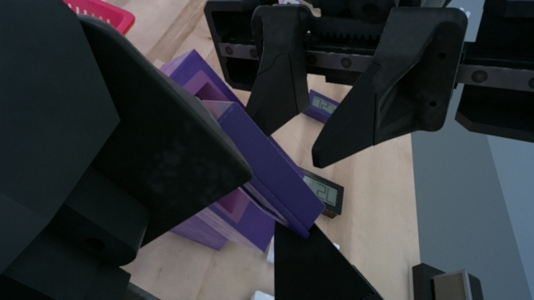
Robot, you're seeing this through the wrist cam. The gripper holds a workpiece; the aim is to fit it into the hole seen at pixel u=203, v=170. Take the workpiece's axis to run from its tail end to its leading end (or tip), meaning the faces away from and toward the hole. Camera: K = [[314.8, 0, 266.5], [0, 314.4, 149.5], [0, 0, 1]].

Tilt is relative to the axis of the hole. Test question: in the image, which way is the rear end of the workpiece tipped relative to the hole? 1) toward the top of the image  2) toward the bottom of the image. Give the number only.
2
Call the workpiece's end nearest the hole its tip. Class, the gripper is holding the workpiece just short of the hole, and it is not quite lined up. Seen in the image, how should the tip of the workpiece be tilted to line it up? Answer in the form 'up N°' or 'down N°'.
down 10°
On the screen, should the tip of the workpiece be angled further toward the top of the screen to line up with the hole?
No
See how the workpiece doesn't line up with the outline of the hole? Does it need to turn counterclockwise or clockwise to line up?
counterclockwise
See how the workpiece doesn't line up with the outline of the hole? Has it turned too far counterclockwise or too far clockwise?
clockwise
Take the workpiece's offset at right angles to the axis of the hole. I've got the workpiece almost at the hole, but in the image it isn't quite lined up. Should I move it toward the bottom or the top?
bottom
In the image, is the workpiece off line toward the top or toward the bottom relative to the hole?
Toward the top
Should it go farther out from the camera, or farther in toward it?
Farther out from the camera, 10 mm.
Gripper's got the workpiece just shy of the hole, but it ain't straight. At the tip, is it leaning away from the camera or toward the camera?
Away
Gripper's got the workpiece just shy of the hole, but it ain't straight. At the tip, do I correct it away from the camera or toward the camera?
Toward
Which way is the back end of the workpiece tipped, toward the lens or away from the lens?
Toward the lens
